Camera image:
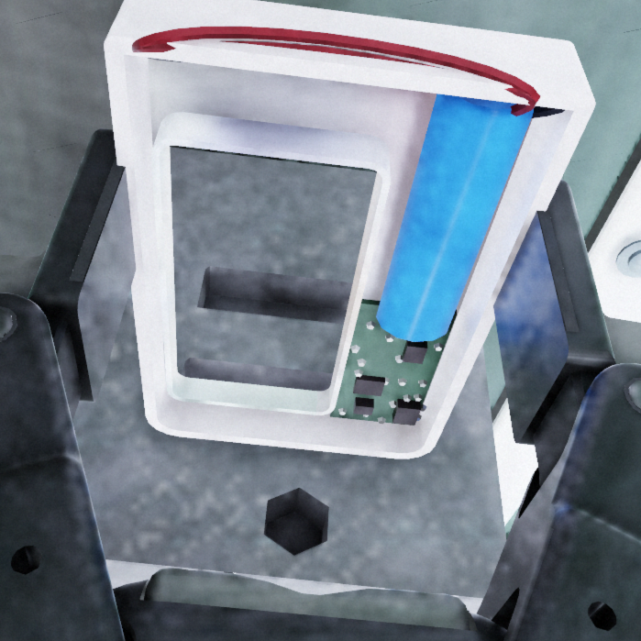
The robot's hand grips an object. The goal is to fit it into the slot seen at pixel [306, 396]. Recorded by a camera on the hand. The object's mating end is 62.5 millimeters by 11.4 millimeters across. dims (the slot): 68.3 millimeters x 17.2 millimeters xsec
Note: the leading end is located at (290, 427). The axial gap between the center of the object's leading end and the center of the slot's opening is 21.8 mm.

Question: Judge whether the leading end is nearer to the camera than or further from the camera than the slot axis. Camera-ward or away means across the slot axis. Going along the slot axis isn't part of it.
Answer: nearer
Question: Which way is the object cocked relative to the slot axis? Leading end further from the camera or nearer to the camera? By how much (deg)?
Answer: nearer, 1°
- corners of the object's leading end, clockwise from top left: (169, 394), (412, 419), (414, 460), (160, 435)
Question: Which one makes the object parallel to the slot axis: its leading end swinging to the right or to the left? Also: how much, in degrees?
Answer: 0°
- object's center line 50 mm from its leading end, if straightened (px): (314, 275)
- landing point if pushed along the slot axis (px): (283, 474)
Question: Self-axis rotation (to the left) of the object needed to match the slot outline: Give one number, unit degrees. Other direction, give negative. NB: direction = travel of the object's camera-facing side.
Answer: 1
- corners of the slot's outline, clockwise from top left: (186, 357), (430, 384), (433, 437), (174, 409)
